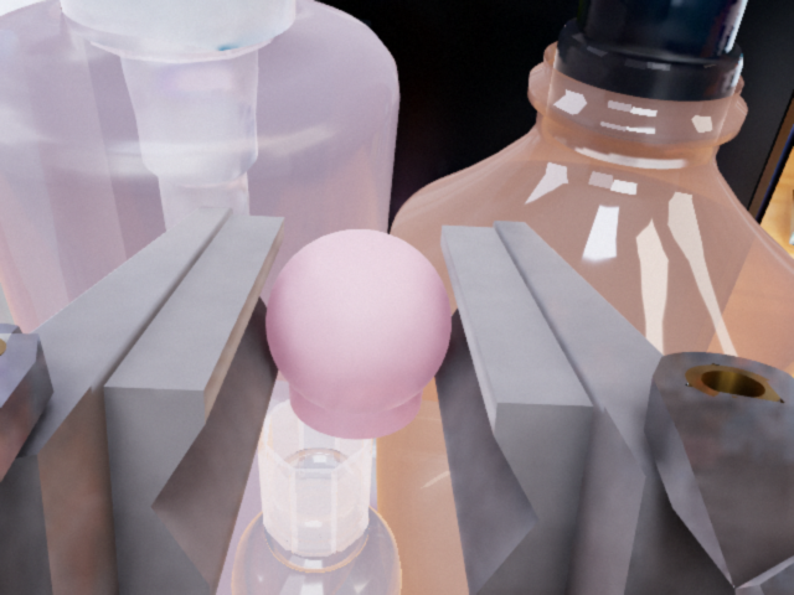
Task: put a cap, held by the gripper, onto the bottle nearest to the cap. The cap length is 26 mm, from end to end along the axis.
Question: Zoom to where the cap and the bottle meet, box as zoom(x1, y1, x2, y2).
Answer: zoom(170, 140, 540, 510)
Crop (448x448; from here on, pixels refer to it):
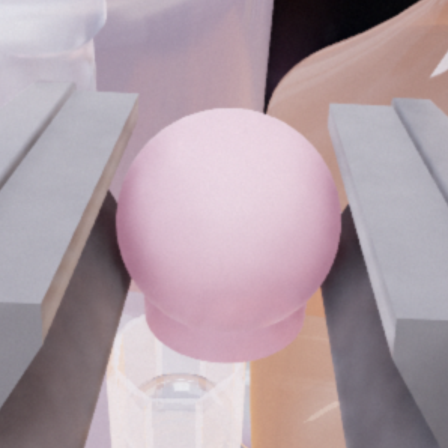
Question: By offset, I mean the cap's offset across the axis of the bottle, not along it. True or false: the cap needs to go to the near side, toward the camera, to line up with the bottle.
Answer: False
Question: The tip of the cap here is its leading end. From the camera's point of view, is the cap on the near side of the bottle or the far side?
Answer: The near side.
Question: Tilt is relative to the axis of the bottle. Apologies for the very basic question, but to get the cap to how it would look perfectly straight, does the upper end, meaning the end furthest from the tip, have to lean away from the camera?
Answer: No
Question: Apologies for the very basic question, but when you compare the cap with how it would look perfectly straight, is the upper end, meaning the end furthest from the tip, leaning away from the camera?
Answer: Yes
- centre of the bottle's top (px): (178, 352)
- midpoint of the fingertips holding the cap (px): (230, 186)
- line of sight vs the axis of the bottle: 42°
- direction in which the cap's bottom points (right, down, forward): [-0.06, 0.86, 0.51]
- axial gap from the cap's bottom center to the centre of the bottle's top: 10.7 mm
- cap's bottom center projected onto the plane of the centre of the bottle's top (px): (222, 370)
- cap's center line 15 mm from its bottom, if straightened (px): (228, 216)
